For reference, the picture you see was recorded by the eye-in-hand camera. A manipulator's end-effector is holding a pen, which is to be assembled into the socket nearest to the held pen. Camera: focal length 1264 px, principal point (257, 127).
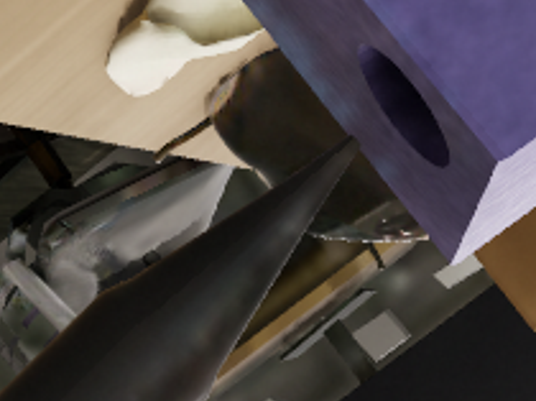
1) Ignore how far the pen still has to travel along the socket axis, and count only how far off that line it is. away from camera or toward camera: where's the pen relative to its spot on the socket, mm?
away from camera, 5.9 mm
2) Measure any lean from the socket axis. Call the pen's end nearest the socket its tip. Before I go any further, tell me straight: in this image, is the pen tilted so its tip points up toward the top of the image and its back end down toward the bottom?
Yes
